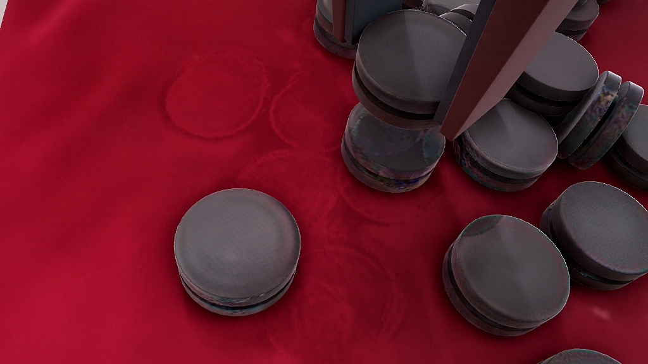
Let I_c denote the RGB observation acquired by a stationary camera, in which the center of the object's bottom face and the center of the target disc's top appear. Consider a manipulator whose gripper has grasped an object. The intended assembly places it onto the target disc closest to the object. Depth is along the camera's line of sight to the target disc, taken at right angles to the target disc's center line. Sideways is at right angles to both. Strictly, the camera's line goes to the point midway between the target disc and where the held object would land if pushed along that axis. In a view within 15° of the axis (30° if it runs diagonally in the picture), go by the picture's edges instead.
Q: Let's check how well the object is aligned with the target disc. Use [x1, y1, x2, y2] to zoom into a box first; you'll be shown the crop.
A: [270, 0, 470, 200]
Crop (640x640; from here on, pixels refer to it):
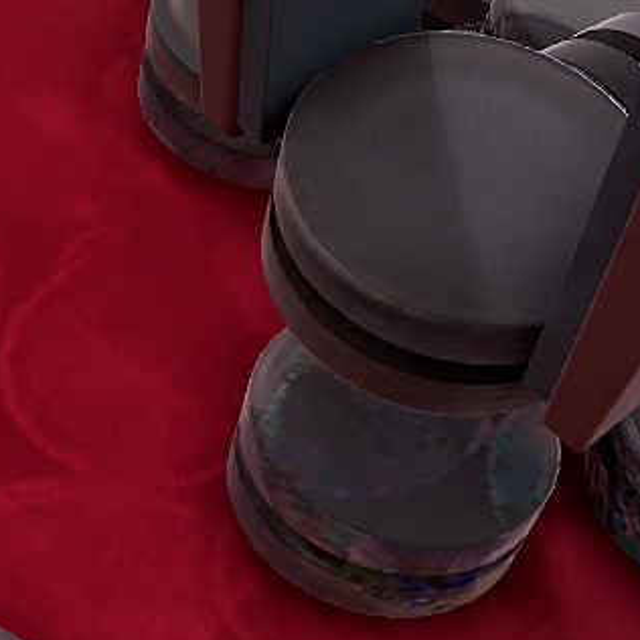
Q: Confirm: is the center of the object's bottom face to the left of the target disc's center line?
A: yes
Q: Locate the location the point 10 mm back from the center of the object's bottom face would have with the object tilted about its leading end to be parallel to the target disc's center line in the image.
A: (471, 184)
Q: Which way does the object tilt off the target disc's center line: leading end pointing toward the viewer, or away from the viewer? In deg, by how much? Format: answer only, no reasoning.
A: away, 8°
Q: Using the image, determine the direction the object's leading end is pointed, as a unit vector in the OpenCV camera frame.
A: [-0.09, 0.46, 0.88]
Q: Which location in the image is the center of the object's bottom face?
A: (438, 268)
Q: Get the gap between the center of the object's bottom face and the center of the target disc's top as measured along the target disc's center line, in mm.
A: 20.0 mm
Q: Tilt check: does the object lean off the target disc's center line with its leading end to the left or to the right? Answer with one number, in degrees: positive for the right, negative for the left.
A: 0
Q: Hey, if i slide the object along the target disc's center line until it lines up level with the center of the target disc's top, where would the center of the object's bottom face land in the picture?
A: (381, 410)
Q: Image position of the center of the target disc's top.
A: (406, 416)
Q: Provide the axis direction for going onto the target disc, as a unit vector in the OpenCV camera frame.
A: [-0.15, 0.56, 0.82]
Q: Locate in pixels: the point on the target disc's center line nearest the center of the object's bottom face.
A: (465, 275)
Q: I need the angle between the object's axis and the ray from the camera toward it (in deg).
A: 42°
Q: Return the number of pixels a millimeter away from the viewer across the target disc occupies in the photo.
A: 7.1
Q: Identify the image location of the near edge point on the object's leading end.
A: (382, 403)
